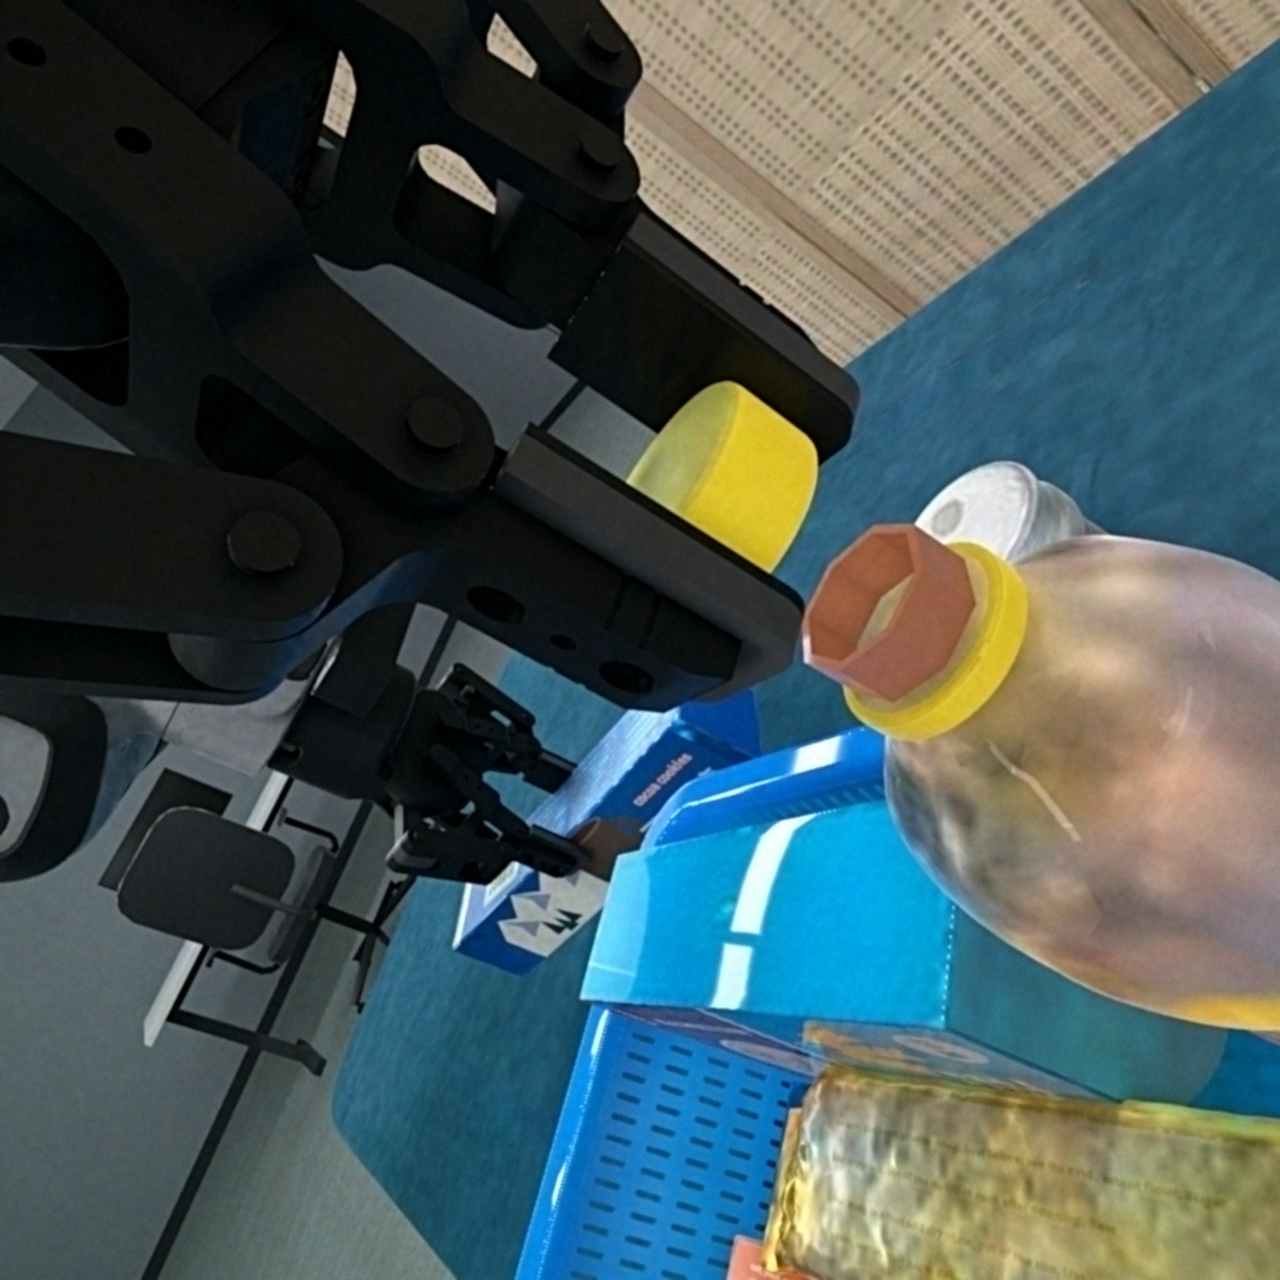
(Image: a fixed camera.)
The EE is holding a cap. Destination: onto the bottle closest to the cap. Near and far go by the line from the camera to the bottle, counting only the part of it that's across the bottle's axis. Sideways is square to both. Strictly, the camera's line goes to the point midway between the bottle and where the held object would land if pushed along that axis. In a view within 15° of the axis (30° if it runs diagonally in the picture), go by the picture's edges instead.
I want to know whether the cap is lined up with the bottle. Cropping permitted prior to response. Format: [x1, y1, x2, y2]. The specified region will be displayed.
[570, 430, 980, 840]
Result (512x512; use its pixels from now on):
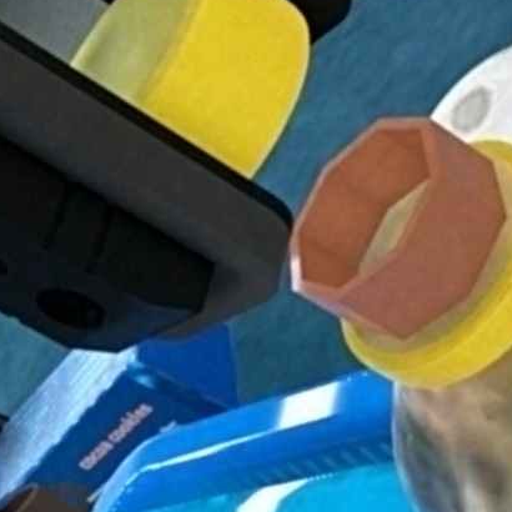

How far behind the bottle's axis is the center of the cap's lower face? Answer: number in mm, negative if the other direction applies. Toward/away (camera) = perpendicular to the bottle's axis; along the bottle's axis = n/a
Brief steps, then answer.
Leading end at x=216, y=132, bottle at x=358, y=205
Gap along the axis ≈ 20.1 mm
Pushed straight on, it lands at x=359, y=223
Its miss has a component of 10.3 px toward the viewer
Scale that way ≈ 4.68 px/mm
Offset = 10.3 / 4.68 = 2.2 mm
=> -2.2

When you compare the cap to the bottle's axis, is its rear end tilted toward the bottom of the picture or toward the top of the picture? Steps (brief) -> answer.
Leading end at x=216, y=132
10 mm back along its center line: x=139, y=80
If it were straight, that would be at x=138, y=83
The difference has a component of 3.3 px toward the top of the picture
At about 10.1 px/mm, that's 3.3 / 10.1 = 0.3 mm
Its rear end leans asin(0.3 / 10) = 2° that way, so its leading end points toward the bottom of the picture
=> up

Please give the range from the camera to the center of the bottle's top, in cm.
12.6 cm

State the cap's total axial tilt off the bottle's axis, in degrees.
2
